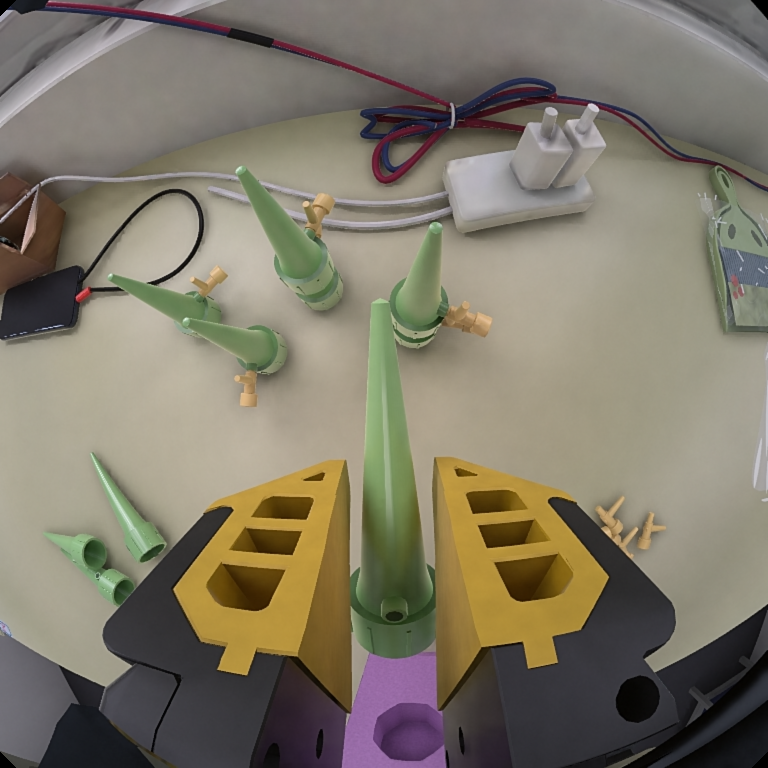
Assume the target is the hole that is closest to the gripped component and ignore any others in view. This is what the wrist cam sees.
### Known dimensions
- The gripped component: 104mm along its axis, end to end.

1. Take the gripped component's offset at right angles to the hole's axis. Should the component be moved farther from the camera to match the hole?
No
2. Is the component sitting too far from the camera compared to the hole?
Yes
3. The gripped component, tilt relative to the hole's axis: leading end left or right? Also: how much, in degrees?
Left, 3°
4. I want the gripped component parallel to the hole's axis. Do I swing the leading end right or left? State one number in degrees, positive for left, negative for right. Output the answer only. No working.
-3
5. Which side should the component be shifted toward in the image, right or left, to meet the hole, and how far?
Left, 1.0 mm
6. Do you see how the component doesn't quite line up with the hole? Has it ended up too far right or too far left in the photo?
It's ended up too far right.
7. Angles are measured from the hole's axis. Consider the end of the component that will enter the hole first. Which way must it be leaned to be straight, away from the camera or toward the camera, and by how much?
Toward the camera, 3°
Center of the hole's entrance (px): [409, 731]
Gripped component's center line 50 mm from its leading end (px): [391, 513]
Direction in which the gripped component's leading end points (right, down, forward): [0.04, 0.95, 0.30]
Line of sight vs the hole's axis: 21°
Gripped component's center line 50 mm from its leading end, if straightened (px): [380, 508]
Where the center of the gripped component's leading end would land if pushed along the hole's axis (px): [410, 718]
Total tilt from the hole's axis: 4°
